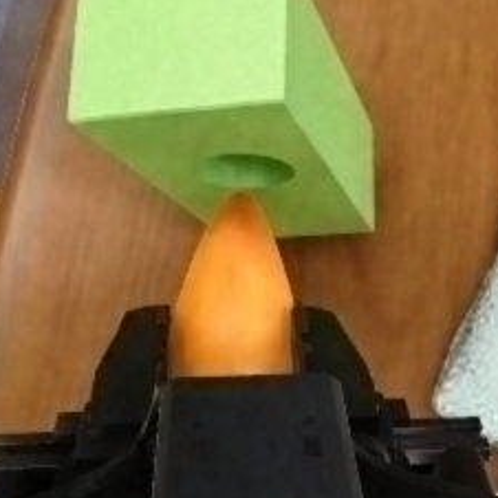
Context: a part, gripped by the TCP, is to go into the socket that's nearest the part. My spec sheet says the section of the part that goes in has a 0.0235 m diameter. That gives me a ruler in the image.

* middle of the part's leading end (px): (240, 191)
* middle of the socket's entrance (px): (243, 171)
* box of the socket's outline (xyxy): [191, 153, 295, 188]
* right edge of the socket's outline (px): (295, 173)
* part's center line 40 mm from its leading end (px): (233, 354)
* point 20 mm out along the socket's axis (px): (240, 252)
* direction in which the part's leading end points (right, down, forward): [0.02, -0.96, 0.27]
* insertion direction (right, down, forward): [0.01, -0.96, 0.29]
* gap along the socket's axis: 2.7 mm
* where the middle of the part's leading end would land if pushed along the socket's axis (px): (241, 181)
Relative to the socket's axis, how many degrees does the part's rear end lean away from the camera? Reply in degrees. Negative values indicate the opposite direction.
+1
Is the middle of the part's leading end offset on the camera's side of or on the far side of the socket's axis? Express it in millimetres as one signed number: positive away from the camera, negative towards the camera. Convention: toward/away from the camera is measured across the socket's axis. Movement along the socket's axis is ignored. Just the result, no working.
+7.5
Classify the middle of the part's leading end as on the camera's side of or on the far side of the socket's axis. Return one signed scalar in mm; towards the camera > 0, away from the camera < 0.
-7.5
